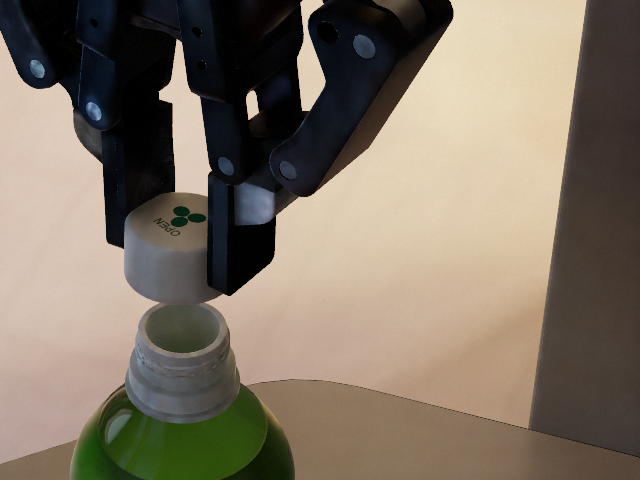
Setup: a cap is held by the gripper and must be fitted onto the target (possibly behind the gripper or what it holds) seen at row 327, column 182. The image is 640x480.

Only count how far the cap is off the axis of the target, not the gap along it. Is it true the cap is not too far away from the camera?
Yes

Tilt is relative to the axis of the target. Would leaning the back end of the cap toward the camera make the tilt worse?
No

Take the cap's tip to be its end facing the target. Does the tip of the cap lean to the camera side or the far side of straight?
It leans to the camera side, by 5°.

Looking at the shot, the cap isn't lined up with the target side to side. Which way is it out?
Left

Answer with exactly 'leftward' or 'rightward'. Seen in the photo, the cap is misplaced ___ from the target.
leftward
